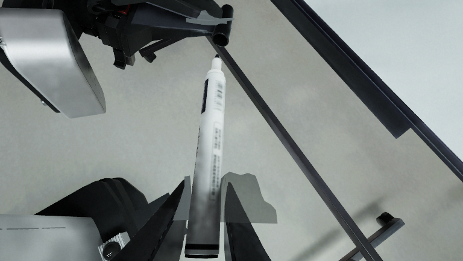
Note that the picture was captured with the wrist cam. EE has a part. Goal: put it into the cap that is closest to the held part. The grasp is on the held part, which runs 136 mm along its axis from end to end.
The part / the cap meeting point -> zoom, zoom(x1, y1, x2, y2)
zoom(160, 0, 260, 100)
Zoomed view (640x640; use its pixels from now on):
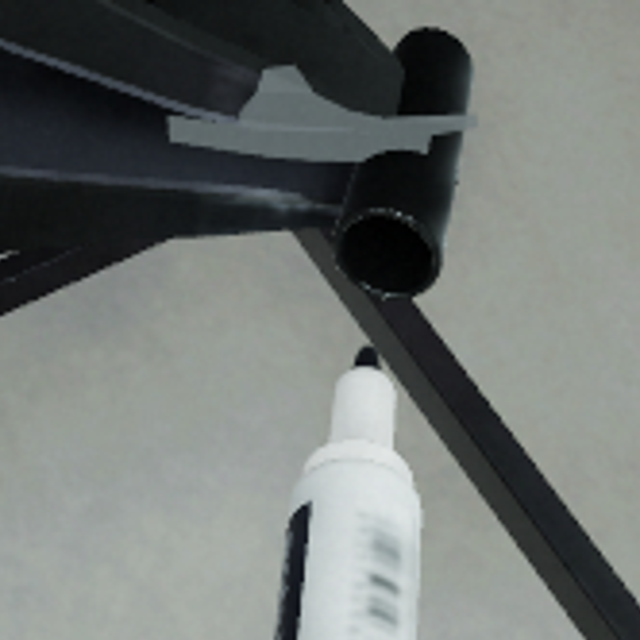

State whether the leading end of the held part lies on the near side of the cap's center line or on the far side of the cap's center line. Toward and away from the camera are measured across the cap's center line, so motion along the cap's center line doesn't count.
Far side

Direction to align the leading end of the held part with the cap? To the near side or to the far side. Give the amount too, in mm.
1.8 mm to the near side

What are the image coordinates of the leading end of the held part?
(368,348)

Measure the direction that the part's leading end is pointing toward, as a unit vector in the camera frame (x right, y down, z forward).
[0.02, -0.87, 0.50]

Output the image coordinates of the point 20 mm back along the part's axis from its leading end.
(359,463)

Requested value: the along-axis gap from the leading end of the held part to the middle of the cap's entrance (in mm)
13.6

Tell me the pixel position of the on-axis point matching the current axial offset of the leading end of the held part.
(366,337)

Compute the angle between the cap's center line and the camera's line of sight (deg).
43

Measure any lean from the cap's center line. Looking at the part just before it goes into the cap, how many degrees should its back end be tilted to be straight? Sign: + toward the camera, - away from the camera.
-8°

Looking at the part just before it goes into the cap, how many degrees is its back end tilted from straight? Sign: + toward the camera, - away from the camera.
+8°

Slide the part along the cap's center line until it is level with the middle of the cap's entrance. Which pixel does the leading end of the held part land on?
(387,269)

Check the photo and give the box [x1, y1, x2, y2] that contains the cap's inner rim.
[340, 218, 431, 293]

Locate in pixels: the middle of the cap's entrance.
(386,257)

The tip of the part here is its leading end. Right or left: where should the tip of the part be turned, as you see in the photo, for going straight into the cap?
right

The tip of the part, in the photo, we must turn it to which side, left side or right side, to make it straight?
right

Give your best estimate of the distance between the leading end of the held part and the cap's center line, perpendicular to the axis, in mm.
1.9
